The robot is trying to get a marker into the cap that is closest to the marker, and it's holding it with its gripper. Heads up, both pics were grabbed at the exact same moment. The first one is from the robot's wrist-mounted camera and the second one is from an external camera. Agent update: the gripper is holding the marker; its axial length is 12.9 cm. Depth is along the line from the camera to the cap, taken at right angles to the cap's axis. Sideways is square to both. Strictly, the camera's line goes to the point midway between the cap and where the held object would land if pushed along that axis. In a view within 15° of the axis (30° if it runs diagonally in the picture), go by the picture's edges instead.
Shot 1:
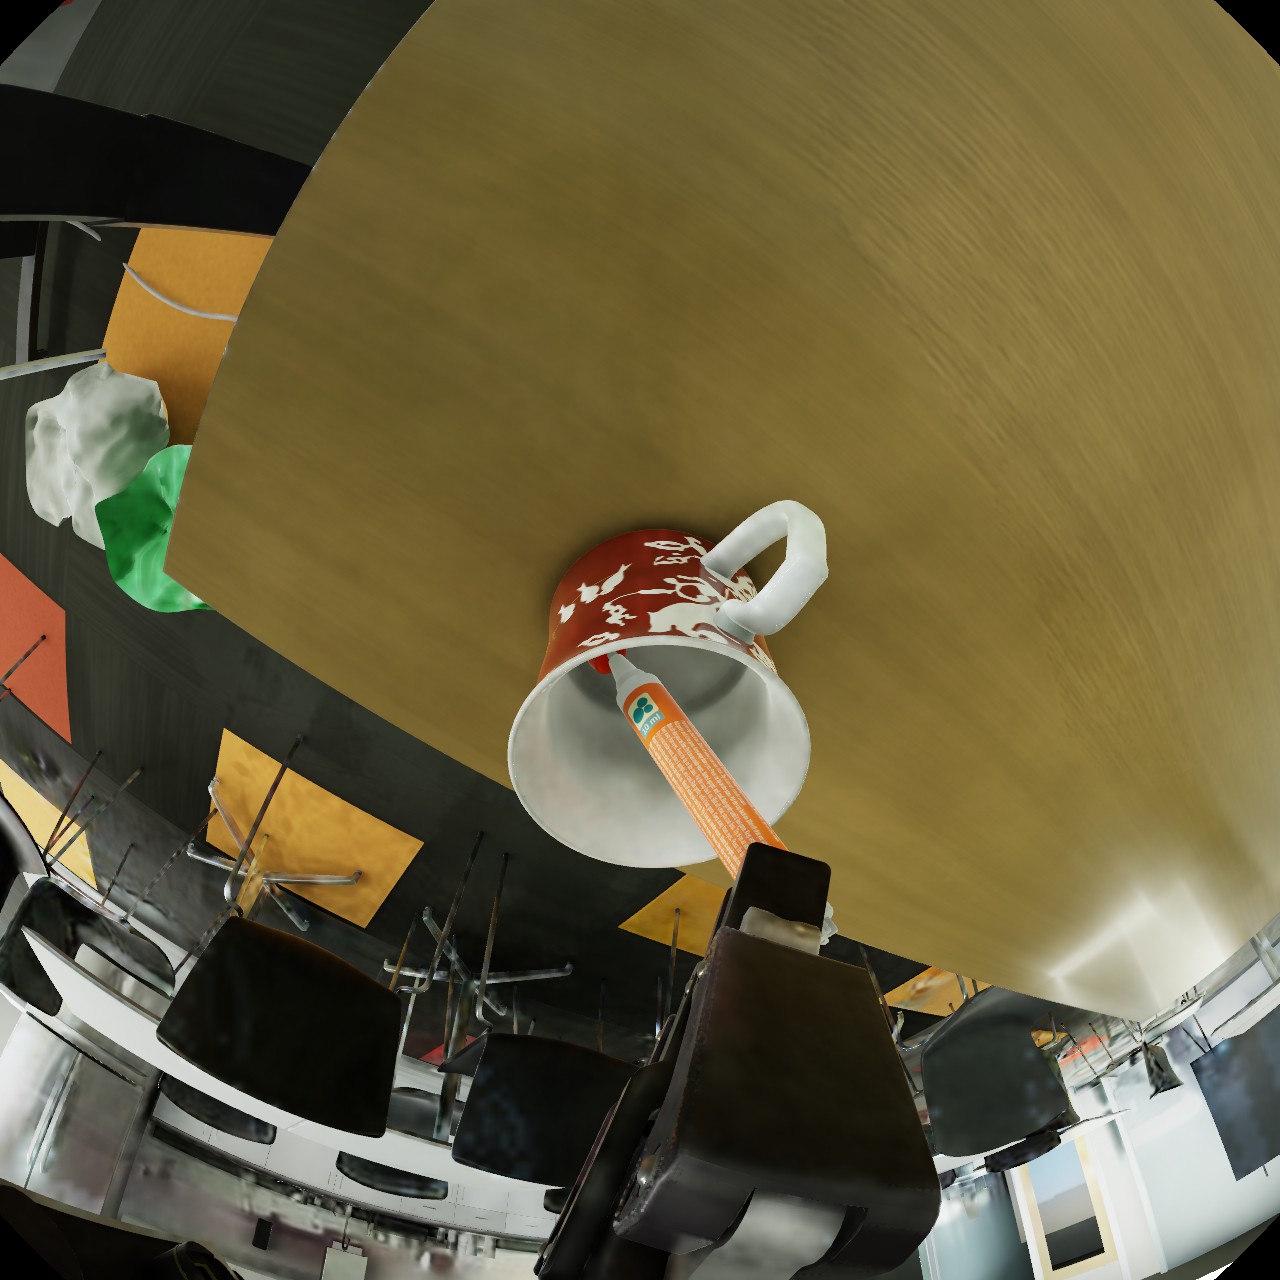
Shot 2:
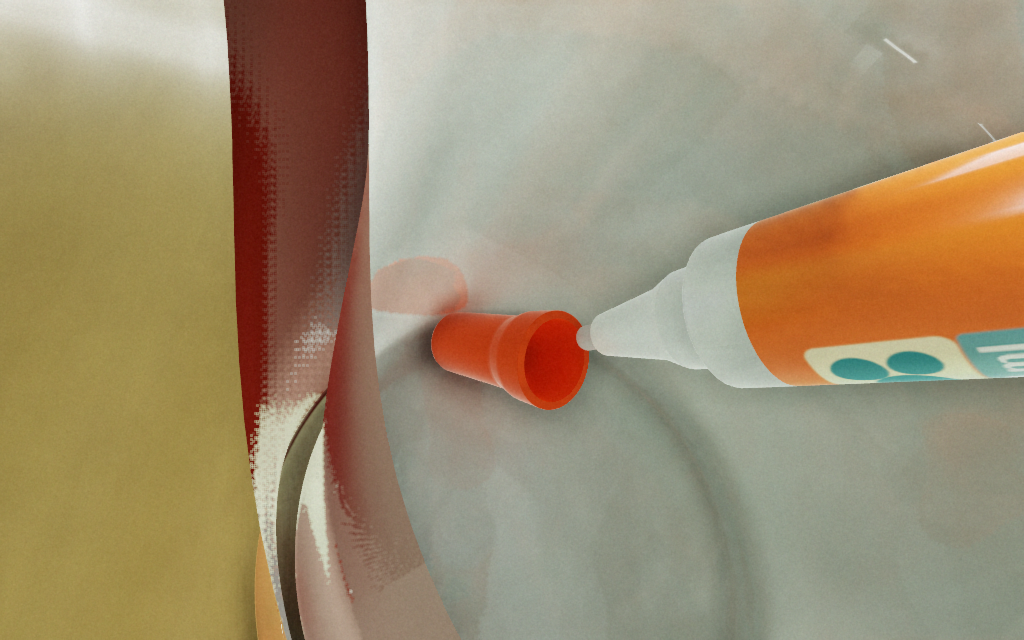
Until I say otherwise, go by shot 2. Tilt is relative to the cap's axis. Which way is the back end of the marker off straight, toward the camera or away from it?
Toward the camera, by 9°.
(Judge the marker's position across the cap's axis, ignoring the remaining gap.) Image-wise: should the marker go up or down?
Down
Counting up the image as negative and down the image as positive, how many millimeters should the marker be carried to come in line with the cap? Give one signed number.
+4 mm
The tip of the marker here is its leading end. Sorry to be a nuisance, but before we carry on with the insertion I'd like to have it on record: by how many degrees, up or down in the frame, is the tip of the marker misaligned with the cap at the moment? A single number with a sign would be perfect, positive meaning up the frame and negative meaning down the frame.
-12°
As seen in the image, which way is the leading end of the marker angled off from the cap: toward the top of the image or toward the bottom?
bottom
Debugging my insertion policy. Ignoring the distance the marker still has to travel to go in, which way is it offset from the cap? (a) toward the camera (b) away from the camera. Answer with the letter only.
b
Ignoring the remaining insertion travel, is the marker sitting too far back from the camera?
Yes.
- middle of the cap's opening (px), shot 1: (610, 657)
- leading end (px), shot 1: (610, 653)
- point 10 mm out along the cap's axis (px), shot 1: (627, 669)
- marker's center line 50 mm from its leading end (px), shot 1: (671, 739)
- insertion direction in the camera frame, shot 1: [-0.63, -0.45, 0.63]
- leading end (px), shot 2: (582, 338)
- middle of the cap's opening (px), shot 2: (555, 360)
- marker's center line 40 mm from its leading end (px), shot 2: (908, 278)
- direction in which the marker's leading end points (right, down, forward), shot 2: [-0.53, 0.16, 0.83]
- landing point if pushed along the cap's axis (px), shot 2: (570, 337)
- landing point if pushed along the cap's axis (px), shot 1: (606, 650)
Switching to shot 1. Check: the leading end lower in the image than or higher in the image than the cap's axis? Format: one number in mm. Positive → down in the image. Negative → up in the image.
-1
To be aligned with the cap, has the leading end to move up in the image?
no
